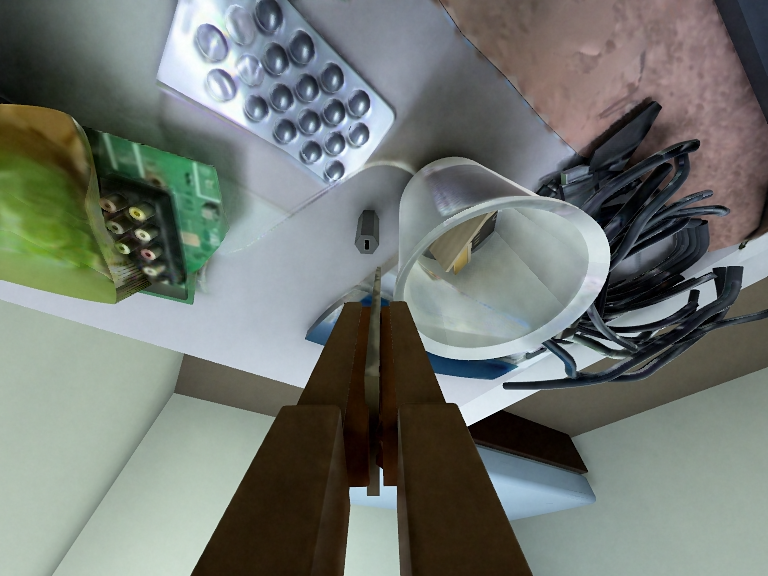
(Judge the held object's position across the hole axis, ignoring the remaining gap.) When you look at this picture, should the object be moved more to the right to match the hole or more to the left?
left
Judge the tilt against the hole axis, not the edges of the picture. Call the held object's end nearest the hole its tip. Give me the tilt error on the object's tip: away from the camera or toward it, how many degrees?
Away from the camera, 23°
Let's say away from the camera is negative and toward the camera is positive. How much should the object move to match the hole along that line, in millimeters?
+1.4 mm
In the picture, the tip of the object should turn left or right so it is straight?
left
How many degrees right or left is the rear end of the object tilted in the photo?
2° left.
